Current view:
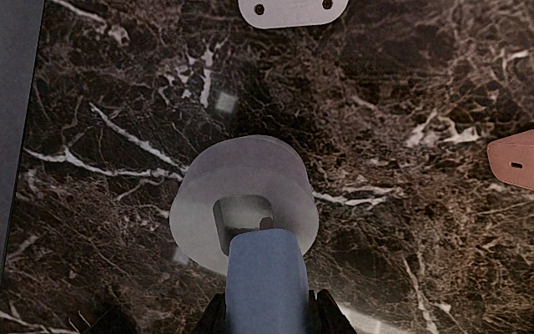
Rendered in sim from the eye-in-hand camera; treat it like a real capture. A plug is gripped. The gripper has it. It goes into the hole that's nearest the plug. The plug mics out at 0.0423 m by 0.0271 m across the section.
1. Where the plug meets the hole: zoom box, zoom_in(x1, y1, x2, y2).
zoom_in(100, 64, 370, 334)
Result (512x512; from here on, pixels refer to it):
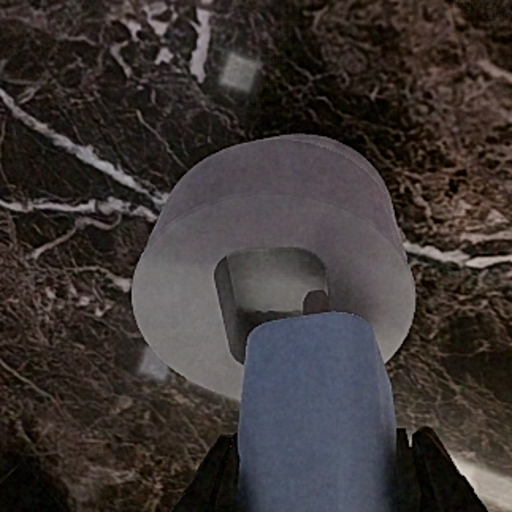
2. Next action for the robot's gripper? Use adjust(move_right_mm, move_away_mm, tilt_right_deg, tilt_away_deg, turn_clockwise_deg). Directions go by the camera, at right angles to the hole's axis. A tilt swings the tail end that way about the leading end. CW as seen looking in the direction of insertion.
adjust(-12.3, 8.5, 0, -12, 11)
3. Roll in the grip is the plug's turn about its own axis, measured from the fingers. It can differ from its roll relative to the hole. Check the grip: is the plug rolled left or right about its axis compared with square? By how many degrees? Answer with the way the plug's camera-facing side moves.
14° left
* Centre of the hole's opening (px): (275, 313)
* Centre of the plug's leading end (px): (322, 305)
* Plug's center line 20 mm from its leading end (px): (324, 381)
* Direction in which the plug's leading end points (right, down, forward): [-0.01, -0.68, 0.73]
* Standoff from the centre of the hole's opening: 6.0 mm
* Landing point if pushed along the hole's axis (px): (321, 289)
